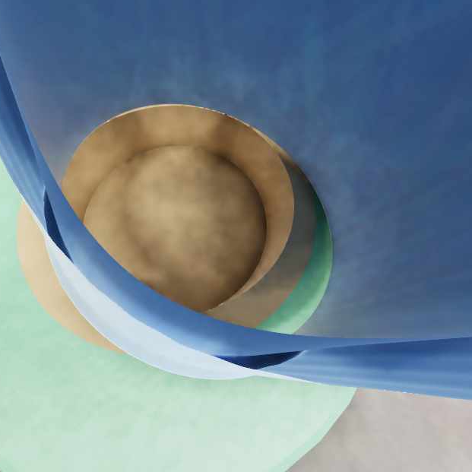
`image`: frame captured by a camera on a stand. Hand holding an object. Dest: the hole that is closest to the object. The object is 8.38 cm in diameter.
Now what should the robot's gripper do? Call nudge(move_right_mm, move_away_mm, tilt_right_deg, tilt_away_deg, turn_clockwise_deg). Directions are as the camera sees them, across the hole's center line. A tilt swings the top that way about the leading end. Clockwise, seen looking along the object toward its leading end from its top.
nudge(-13.2, 10.6, -13, -1, 0)
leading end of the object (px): (212, 182)
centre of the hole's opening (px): (174, 173)
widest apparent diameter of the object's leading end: 309 px
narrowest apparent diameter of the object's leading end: 257 px
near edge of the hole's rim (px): (159, 317)
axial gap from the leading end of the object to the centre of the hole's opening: 10.0 mm
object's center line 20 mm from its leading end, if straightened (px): (222, 130)
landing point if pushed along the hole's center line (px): (209, 198)
